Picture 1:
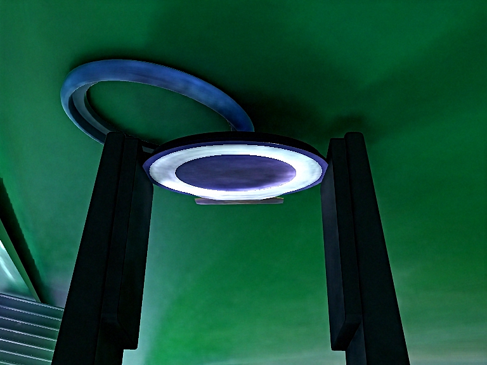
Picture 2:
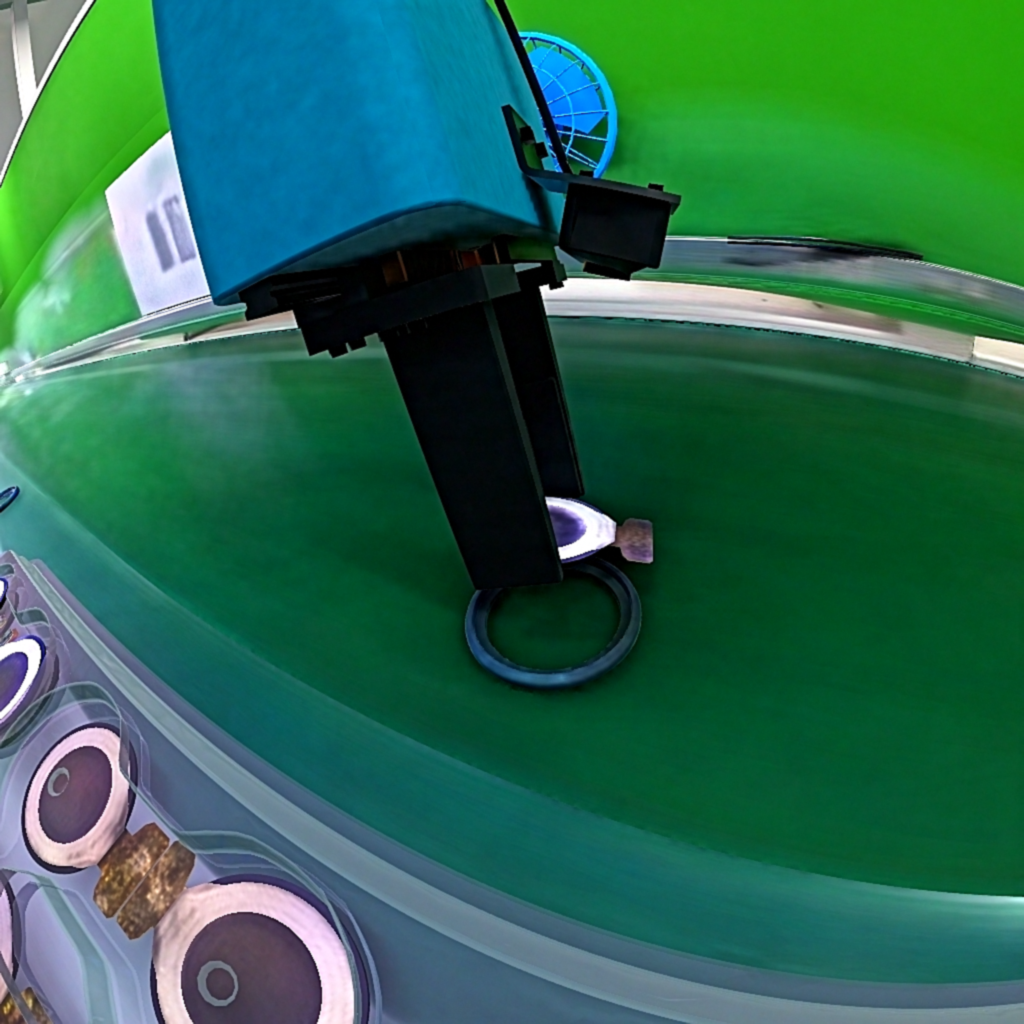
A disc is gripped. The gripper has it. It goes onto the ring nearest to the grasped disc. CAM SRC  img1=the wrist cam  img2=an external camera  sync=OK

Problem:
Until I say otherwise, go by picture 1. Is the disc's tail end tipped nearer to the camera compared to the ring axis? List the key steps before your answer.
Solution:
If it were straight, the disc would be seen about 68° from end-on
It's seen about 72° from end-on
Its tail end leans 72 - 68 = 4° further from the camera, so its leading end points nearer to the camera
=> No
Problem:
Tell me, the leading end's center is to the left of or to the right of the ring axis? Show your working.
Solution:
Leading end at (236, 172), ring at (155, 130)
Gap along the axis ≈ 7.4 mm
Pushed straight on, it lands at (242, 145)
Its miss has a component of 87.9 px to the right
Scale that way ≈ 3.97 px/mm
Offset = 87.9 / 3.97 = 22.1 mm
=> Right
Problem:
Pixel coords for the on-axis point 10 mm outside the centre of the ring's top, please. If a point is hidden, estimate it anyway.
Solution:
(145, 165)
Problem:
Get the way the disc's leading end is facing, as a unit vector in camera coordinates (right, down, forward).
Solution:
[0.00, -0.96, 0.29]
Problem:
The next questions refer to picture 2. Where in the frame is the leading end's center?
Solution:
(561, 535)
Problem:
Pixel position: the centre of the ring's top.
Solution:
(551, 607)
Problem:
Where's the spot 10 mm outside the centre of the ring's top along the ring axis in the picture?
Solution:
(547, 582)
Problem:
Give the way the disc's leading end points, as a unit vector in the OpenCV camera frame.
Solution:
[0.02, 0.89, 0.45]
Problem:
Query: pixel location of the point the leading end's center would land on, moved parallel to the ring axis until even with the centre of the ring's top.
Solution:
(563, 553)
